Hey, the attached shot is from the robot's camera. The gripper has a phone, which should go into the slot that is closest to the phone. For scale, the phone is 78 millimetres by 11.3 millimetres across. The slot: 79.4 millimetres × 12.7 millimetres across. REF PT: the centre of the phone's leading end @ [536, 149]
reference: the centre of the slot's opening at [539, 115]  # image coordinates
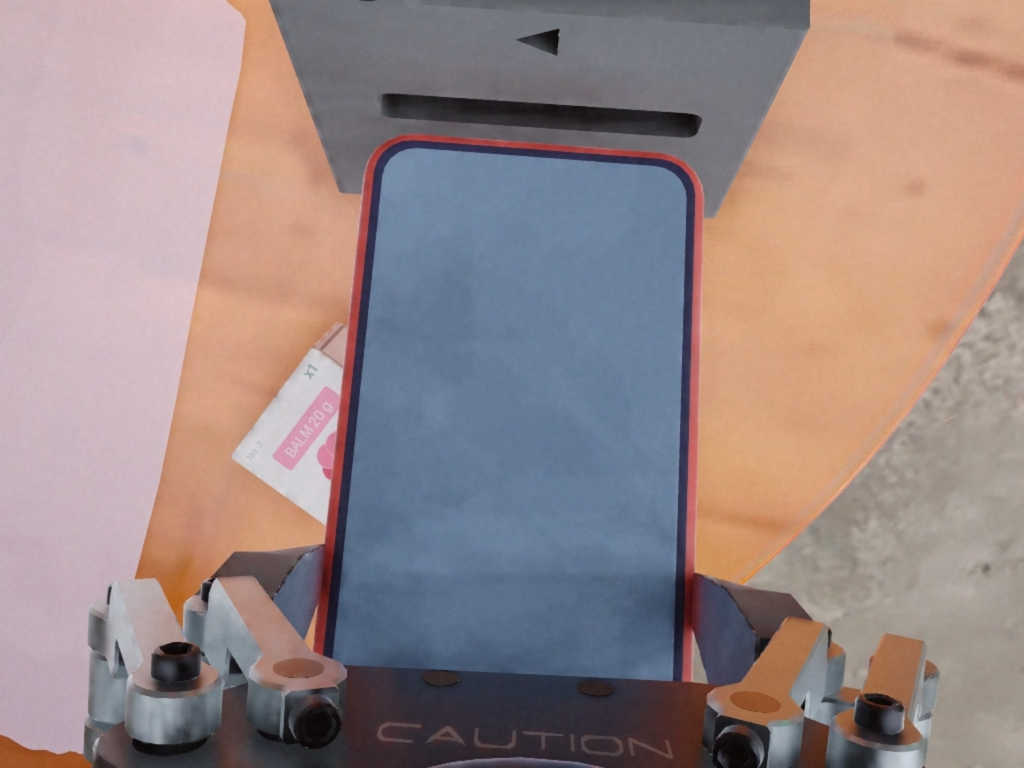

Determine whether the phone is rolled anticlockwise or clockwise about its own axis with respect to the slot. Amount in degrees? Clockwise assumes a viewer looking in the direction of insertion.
clockwise, 1 degree
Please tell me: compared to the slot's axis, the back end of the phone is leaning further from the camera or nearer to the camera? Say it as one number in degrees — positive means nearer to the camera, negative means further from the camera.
1
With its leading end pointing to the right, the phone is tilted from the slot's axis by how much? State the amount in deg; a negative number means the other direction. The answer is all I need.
0
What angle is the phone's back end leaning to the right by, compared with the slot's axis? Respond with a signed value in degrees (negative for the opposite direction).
0
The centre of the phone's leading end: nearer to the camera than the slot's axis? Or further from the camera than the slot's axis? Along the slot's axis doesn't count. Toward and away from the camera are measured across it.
nearer
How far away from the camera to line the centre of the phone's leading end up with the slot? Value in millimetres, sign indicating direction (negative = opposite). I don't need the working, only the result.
11
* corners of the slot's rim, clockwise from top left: [375, 92], [704, 114], [695, 138], [381, 117]
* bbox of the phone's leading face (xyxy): [392, 128, 682, 170]
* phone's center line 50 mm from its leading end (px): [523, 356]
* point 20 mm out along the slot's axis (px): [533, 191]
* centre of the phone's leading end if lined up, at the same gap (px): [535, 170]
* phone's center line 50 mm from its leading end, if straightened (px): [522, 356]
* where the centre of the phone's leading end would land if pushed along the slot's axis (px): [540, 93]
